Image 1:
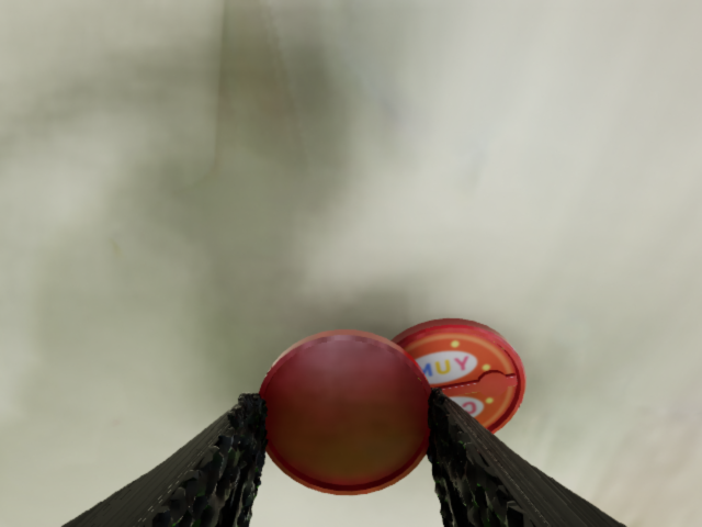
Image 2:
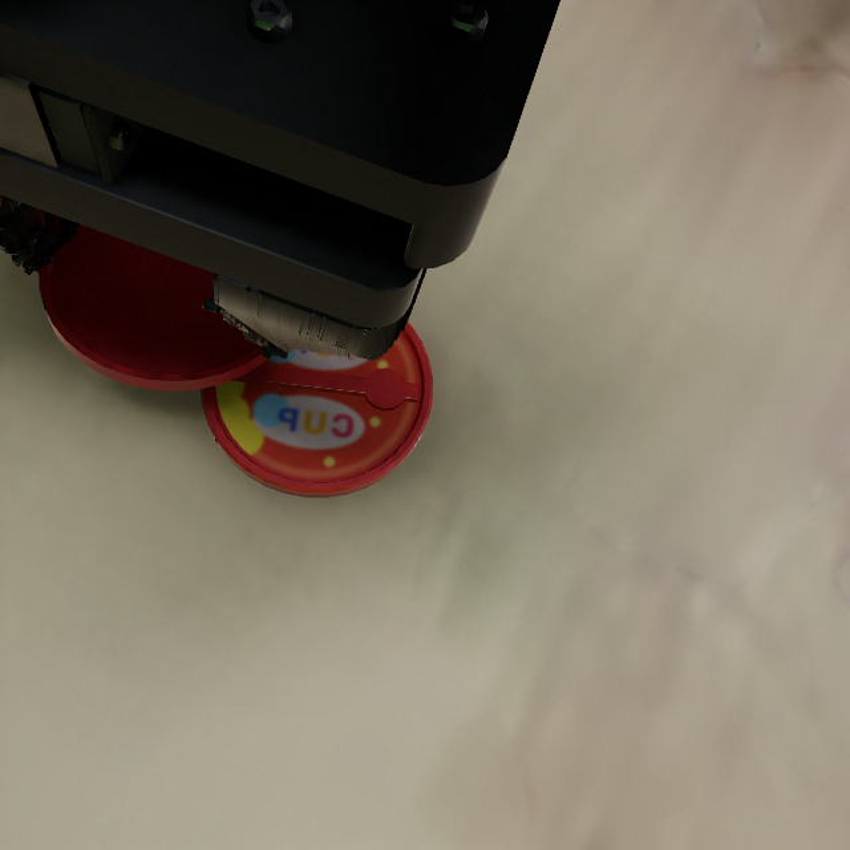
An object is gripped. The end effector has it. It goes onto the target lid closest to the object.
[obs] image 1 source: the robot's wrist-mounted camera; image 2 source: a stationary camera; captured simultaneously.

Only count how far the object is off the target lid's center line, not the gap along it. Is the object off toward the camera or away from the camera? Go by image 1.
toward the camera

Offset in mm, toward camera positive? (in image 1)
9.0 mm

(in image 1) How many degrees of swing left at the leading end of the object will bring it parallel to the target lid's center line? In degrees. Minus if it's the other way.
-2

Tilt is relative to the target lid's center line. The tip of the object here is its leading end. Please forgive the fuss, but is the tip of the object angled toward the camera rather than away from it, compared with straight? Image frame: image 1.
No

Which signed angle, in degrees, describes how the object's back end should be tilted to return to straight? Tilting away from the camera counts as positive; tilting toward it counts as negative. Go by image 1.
+9°

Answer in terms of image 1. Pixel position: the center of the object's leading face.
(346, 409)

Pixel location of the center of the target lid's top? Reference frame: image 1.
(447, 392)

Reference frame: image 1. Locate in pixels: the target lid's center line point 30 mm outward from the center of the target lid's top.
(477, 483)

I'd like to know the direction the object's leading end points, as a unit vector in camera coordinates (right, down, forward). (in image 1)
[0.02, -0.20, 0.98]

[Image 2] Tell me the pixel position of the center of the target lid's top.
(319, 380)

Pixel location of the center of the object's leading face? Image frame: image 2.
(176, 286)

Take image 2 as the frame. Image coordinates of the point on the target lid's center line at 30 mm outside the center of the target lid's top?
(321, 315)

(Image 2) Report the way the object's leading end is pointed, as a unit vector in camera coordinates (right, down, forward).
[-0.19, 0.47, 0.86]

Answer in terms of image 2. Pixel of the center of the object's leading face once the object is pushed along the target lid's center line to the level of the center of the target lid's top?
(184, 313)

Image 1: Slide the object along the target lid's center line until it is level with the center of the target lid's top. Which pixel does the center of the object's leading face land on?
(347, 381)

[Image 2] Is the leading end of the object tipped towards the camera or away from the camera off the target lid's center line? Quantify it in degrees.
8° towards
